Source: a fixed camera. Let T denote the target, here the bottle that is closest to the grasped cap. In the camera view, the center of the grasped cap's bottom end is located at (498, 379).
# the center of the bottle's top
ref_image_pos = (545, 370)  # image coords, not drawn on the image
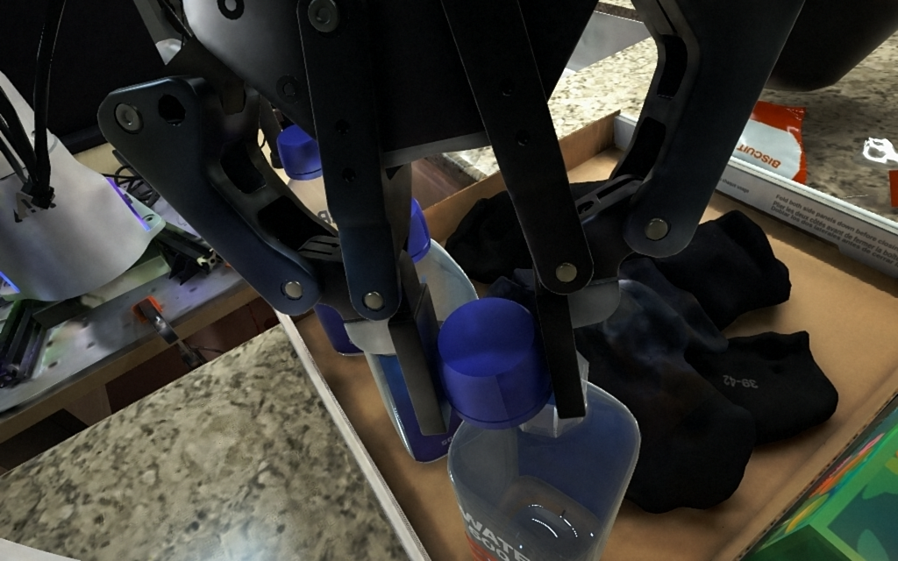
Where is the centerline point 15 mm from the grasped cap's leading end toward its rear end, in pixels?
(489, 349)
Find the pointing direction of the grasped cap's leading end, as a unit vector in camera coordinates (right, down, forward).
[0.24, 0.68, 0.69]
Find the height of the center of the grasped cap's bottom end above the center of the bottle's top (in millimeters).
4.5
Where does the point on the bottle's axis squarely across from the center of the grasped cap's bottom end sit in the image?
(545, 361)
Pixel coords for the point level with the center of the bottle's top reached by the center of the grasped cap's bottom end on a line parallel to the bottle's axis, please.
(499, 387)
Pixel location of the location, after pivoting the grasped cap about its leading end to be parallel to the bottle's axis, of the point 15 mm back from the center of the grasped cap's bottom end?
(495, 349)
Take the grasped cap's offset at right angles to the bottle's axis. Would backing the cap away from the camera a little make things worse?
No
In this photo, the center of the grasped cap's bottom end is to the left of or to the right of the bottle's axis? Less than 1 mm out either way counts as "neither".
Left
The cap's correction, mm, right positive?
13.5 mm
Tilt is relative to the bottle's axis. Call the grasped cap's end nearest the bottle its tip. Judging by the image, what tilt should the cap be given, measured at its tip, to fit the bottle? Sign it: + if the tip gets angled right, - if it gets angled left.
-6°
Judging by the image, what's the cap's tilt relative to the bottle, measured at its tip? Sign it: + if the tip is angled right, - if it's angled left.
6°
